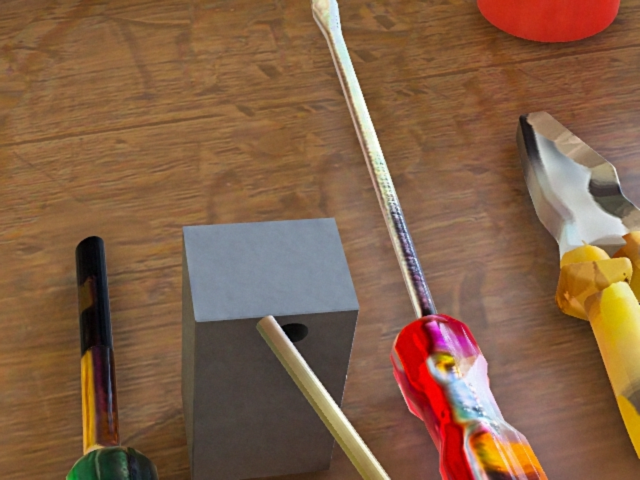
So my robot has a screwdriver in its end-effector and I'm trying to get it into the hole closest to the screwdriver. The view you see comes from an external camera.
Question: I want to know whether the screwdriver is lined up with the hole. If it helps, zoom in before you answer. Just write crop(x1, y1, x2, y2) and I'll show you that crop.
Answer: crop(170, 260, 330, 420)
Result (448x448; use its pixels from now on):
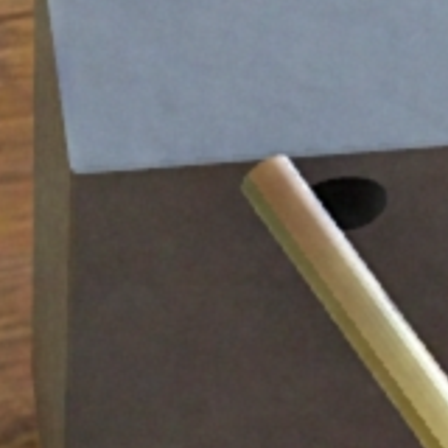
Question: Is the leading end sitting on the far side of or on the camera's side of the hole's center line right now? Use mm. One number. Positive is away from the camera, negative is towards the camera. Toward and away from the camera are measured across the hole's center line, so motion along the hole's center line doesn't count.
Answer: -10.2
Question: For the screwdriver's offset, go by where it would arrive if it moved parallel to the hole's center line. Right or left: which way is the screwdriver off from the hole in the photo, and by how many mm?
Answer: Left, 5.8 mm
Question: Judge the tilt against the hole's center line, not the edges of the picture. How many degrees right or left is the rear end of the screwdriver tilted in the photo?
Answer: 19.3° right.
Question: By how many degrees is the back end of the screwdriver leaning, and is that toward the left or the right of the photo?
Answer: 19.3°, toward the right.
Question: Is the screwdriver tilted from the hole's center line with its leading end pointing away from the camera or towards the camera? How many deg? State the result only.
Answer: Towards, 12.5°
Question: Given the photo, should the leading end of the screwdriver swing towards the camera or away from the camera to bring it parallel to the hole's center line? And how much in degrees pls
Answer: Away, 12.5°
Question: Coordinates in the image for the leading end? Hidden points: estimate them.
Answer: (263, 171)
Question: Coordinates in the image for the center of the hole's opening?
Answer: (341, 204)
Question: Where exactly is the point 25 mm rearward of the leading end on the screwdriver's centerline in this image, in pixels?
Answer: (421, 416)
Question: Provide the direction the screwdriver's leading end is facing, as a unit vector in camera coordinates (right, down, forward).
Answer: [-0.51, -0.72, 0.47]
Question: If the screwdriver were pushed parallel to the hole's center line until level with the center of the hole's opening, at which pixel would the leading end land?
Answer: (257, 142)
